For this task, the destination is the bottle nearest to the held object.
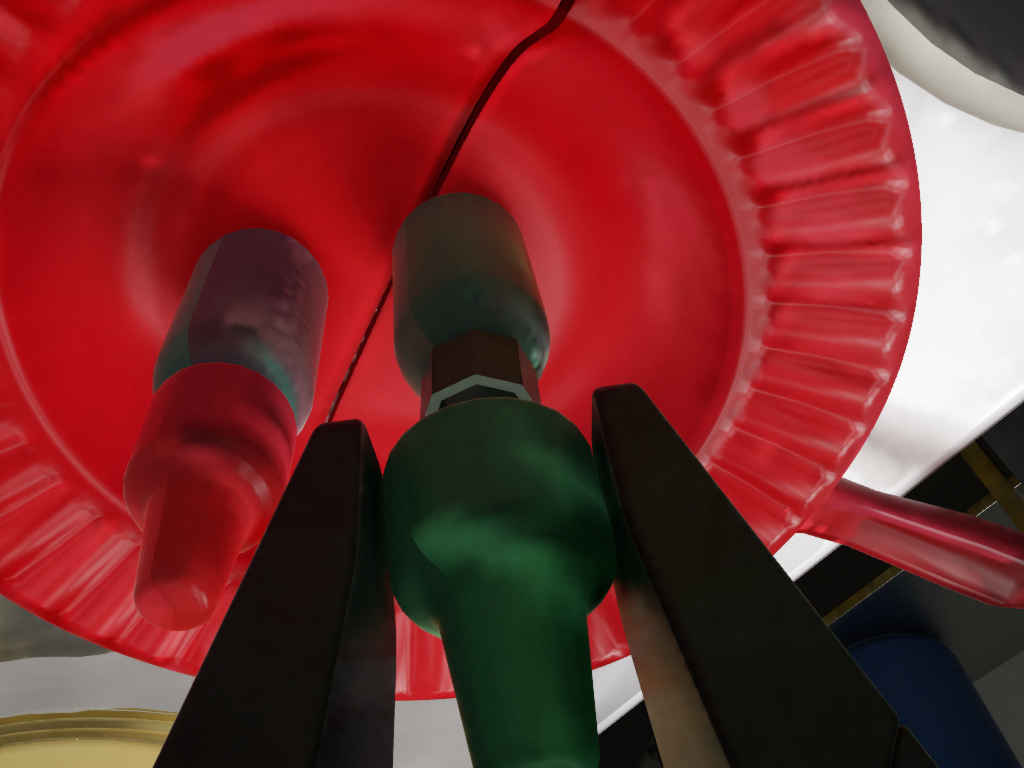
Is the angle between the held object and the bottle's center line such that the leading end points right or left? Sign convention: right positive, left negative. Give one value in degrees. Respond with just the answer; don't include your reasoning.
-1
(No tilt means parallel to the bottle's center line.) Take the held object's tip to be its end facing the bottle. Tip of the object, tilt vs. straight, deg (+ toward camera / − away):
6°
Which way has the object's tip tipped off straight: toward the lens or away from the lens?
Toward the lens, by 6°.
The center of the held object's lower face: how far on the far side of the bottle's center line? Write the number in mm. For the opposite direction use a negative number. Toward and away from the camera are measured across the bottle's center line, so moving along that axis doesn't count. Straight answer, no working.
-13.5
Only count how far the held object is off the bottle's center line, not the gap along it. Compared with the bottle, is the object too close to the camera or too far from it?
Too close
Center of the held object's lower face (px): [488, 468]
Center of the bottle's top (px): [481, 425]
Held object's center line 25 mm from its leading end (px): [512, 709]
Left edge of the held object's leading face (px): [381, 478]
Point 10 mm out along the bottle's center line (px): [484, 476]
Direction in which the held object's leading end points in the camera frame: [-0.09, -0.65, 0.75]
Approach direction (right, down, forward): [-0.07, -0.56, 0.82]
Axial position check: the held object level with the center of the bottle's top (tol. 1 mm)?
No
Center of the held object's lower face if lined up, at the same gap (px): [490, 567]
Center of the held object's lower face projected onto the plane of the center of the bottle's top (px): [478, 335]
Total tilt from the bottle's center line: 7°
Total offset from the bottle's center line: 13.6 mm
